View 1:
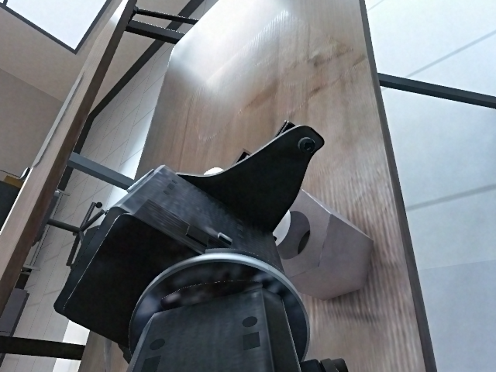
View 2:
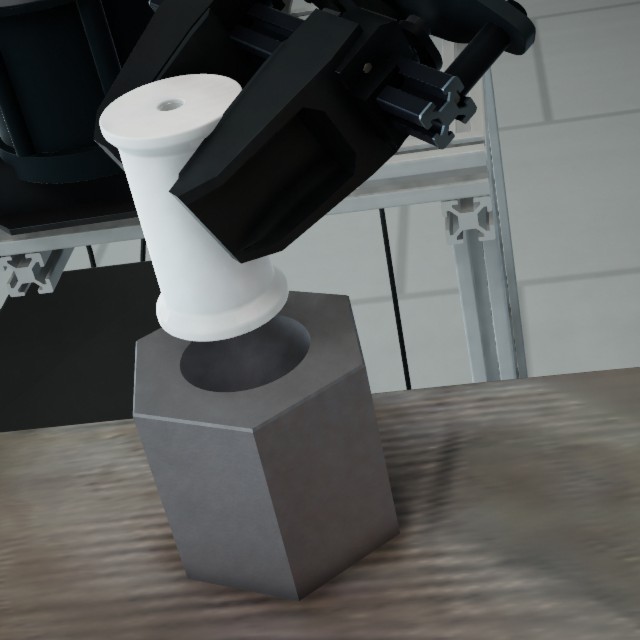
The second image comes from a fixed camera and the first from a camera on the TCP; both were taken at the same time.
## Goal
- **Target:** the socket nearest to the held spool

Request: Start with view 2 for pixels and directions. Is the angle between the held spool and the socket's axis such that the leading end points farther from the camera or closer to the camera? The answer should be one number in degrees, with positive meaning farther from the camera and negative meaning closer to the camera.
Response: 1
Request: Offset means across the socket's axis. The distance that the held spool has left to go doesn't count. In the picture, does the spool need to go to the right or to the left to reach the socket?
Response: It needs to go to the right.
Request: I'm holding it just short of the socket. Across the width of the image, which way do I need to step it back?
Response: To the right.
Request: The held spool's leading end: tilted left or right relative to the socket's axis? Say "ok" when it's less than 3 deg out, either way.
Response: ok
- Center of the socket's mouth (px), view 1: [289, 234]
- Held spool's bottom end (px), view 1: [270, 225]
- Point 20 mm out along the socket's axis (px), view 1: [267, 223]
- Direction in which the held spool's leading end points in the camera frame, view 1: [0.71, 0.39, 0.59]
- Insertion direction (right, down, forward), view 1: [0.70, 0.40, 0.59]
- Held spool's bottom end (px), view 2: [223, 303]
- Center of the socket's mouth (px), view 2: [244, 351]
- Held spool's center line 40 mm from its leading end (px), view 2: [181, 143]
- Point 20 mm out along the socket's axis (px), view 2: [225, 279]
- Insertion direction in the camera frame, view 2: [0.19, 0.82, 0.53]
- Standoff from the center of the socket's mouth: 15 mm
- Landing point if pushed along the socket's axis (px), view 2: [238, 356]
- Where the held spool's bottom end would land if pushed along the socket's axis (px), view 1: [286, 233]
